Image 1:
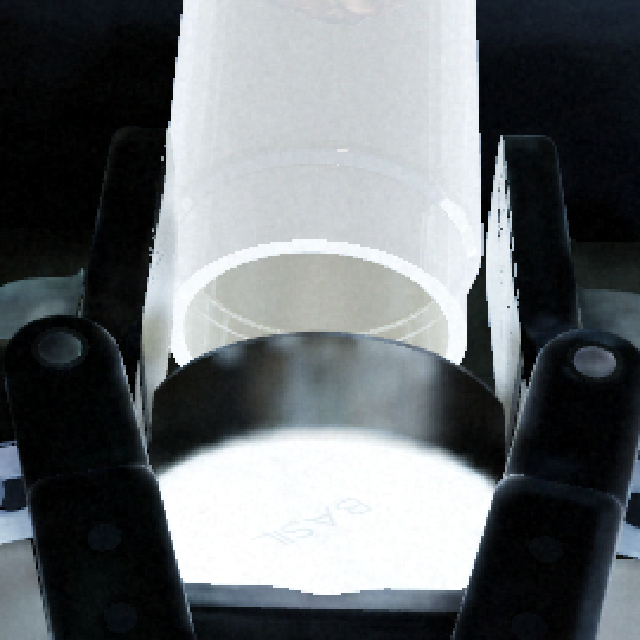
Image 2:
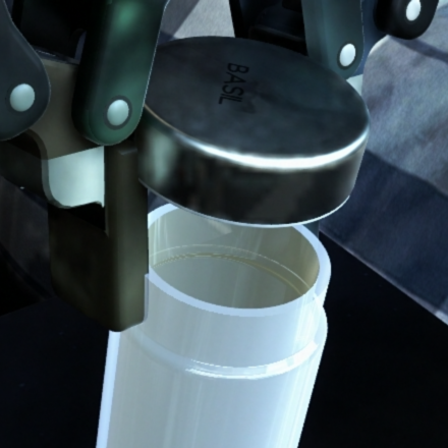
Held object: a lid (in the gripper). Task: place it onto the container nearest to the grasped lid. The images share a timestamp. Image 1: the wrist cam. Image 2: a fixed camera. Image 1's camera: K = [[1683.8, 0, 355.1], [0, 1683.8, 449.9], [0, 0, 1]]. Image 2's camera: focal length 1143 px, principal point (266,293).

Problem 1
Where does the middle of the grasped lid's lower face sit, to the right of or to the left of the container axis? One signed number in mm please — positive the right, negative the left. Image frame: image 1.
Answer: +1.8
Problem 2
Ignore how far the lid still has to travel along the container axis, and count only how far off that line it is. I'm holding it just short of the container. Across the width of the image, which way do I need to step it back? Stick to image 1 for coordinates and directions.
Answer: To the left.
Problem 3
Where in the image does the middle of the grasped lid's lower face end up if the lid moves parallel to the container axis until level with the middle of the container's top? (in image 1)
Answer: (331,316)
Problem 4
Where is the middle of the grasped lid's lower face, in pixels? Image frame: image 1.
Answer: (326,435)
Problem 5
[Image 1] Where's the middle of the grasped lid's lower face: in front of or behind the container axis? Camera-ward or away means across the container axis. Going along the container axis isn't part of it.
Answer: in front
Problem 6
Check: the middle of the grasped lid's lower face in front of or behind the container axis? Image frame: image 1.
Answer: in front
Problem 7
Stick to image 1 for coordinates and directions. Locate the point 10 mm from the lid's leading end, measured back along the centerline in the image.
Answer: (324,509)
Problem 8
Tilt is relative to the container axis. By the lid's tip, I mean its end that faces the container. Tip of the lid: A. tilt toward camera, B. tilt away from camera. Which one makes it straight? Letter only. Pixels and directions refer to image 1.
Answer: B
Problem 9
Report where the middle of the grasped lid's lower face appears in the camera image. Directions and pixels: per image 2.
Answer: (237,157)
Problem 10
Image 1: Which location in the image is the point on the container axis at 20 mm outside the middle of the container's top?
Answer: (309,470)
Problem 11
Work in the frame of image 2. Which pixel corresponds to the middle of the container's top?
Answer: (232,252)
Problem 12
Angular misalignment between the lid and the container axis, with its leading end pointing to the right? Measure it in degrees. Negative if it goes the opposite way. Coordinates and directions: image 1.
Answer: 0
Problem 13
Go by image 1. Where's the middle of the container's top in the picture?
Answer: (316,338)
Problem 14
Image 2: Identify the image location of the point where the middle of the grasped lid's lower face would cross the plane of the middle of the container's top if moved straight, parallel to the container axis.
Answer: (224,237)
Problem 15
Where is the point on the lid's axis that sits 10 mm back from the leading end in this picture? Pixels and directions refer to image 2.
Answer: (247,110)
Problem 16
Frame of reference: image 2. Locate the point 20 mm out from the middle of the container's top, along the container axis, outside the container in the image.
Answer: (248,162)
